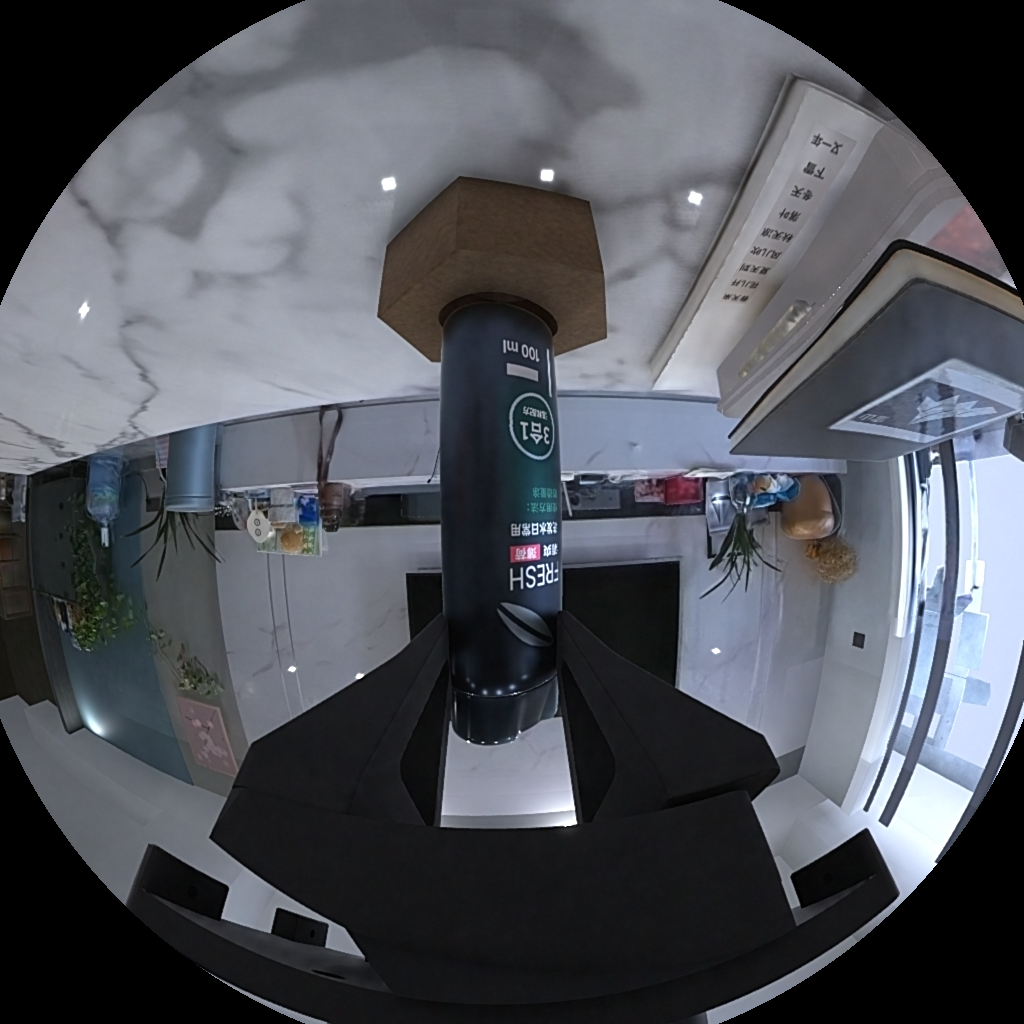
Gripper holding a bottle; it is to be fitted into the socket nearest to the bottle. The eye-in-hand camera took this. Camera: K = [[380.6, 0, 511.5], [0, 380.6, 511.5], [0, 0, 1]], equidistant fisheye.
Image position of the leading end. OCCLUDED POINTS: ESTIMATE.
(499, 323)
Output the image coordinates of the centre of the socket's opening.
(500, 324)
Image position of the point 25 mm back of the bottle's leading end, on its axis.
(500, 394)
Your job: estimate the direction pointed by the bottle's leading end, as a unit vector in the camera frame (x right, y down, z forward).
[-0.02, -1.00, 0.01]
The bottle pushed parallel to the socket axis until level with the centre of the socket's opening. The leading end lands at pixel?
(499, 318)
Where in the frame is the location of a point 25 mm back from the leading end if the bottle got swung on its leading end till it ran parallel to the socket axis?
(501, 393)
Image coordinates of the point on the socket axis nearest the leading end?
(500, 328)
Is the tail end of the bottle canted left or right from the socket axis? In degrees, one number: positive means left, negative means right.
1
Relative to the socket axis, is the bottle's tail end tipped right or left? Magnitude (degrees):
1° left
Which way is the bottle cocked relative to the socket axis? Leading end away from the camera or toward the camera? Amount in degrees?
1° toward
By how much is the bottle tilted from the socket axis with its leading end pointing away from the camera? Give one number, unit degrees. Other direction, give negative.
-1
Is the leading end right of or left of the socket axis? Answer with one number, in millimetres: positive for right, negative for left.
-0.3
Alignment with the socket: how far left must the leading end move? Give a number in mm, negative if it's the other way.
-0.3
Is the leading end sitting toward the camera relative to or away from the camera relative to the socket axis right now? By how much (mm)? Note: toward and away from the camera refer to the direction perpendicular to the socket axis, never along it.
3.6 mm toward
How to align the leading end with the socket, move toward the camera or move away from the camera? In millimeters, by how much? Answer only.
3.6 mm away
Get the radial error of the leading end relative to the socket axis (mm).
3.6
